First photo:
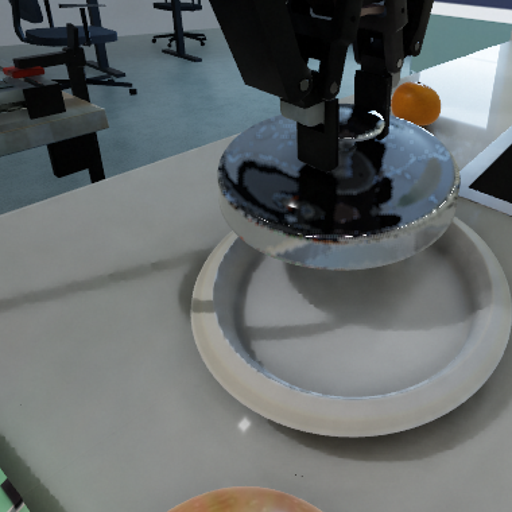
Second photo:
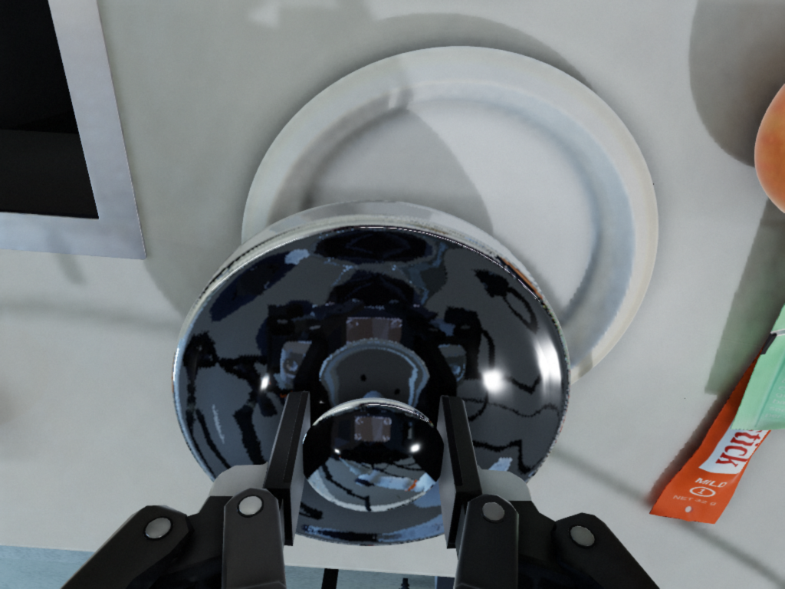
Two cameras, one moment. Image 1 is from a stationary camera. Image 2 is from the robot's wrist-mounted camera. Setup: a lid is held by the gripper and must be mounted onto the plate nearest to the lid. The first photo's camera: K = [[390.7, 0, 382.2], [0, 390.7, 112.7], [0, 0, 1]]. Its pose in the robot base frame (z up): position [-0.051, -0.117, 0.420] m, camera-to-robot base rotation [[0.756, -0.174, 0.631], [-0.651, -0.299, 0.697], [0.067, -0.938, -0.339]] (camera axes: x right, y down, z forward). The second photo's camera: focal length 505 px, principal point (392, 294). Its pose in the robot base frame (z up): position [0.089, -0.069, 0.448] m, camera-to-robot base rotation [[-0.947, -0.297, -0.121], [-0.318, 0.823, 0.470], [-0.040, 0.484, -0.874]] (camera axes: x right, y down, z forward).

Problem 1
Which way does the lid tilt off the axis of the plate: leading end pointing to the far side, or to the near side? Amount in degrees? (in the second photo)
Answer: 4° to the far side
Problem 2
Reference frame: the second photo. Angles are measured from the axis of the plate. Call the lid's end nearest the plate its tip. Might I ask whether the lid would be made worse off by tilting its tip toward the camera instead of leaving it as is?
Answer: No
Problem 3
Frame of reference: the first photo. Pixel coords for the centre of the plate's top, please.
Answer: (358, 263)
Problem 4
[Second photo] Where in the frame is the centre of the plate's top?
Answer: (442, 274)
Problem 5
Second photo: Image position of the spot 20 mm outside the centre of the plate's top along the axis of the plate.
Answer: (445, 300)
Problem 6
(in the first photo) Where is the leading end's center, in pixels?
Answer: (342, 181)
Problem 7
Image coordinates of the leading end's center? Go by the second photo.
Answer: (373, 379)
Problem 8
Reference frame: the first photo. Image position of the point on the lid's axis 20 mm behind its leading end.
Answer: (343, 151)
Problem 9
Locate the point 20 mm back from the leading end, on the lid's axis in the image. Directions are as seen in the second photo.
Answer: (373, 415)
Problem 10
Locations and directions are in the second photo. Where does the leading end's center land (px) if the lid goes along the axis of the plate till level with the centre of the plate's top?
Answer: (378, 338)
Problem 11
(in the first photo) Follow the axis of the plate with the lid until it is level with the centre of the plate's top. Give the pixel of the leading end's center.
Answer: (340, 220)
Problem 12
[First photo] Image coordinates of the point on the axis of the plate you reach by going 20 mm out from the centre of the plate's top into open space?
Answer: (360, 231)
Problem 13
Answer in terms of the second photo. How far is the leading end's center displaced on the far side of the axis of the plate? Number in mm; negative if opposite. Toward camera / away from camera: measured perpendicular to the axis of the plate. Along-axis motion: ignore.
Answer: 29.2
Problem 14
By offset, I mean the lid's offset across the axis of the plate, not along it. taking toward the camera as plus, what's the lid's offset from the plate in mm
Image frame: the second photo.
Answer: -29.2 mm
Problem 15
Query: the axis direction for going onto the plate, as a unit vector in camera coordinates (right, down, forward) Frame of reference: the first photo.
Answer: [-0.07, 0.94, 0.34]
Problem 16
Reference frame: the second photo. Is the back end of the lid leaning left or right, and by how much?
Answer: Right, 4°
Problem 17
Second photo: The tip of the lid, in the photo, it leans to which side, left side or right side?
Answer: left
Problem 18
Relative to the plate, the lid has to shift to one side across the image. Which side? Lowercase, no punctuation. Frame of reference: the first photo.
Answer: right
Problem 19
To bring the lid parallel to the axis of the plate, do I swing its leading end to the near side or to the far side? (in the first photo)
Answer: Near side
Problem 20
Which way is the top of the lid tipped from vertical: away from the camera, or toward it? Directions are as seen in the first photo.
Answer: toward
